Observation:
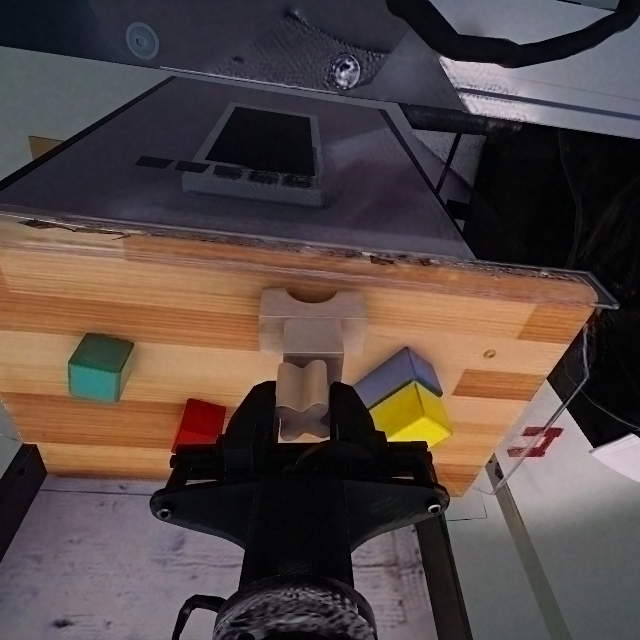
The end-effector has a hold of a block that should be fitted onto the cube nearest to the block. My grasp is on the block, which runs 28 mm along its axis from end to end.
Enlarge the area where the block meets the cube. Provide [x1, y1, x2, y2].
[210, 310, 370, 470]
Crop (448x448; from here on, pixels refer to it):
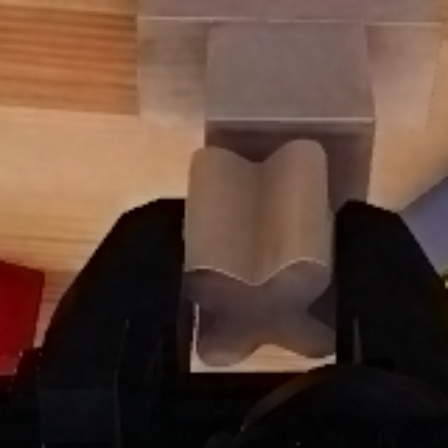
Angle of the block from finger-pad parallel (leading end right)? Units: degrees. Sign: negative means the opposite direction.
0
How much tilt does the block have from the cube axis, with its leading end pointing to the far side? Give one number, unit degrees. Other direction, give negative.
2
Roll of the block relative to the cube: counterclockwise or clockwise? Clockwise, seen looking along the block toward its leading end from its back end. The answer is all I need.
Counterclockwise
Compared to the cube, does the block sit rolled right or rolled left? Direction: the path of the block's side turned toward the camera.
Left
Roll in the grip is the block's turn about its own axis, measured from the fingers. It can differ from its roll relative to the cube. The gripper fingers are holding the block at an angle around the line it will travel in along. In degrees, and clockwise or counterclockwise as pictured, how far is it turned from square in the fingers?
7 degrees, counterclockwise
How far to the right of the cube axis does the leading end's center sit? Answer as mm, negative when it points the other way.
-4.4
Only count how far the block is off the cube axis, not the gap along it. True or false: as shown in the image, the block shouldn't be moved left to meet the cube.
True
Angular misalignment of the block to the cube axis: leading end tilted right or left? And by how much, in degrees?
1° right
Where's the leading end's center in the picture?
[264, 191]
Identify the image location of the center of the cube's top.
[288, 179]
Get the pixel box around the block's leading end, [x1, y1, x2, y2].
[186, 134, 337, 244]
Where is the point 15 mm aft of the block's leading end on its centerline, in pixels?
[263, 254]
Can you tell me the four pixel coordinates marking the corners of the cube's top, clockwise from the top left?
[203, 118], [379, 120], [365, 234], [204, 233]
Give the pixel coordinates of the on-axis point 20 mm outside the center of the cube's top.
[291, 265]
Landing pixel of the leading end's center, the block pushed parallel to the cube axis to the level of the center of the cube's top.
[263, 178]
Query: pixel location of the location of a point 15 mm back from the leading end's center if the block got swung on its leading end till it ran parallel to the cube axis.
[264, 257]
